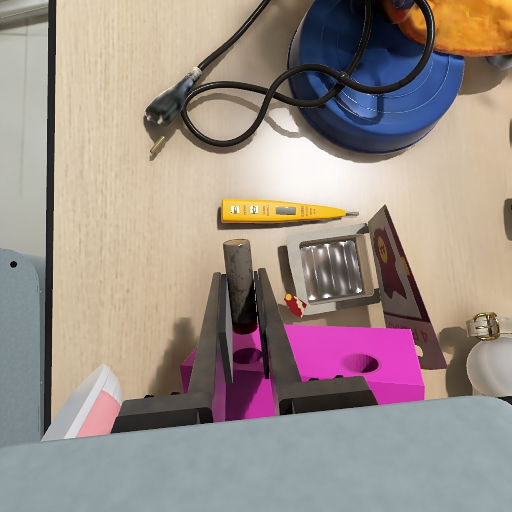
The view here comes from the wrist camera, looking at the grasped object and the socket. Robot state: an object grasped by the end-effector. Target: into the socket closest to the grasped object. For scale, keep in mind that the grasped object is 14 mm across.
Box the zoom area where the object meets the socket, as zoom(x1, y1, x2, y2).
zoom(170, 230, 360, 420)
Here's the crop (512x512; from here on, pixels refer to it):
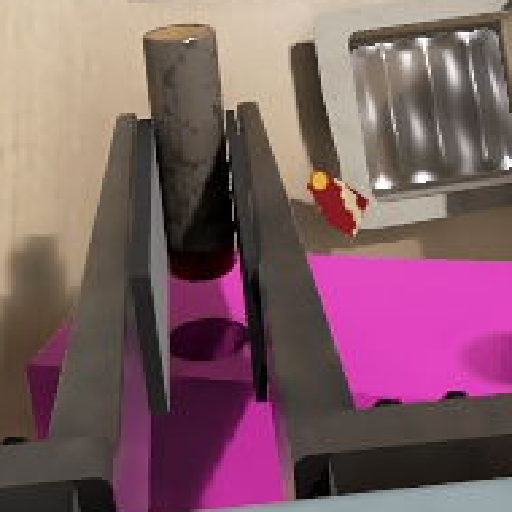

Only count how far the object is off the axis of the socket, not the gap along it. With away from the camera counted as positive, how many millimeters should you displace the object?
-2 mm

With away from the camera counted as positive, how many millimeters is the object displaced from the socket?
2 mm

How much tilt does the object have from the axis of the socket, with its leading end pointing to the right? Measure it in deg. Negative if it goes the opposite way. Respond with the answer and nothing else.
-0.6

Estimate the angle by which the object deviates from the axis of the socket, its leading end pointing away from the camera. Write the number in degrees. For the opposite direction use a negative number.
1.5

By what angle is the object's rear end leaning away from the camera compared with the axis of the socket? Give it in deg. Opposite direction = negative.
-1.5
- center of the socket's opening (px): (207, 338)
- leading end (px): (203, 271)
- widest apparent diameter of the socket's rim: 85 px
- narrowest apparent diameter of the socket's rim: 43 px
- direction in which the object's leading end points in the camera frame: [0.08, 0.96, 0.27]
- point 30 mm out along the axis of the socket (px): (191, 202)
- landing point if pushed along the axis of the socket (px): (210, 333)
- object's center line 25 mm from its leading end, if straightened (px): (189, 155)
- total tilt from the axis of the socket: 1.6°
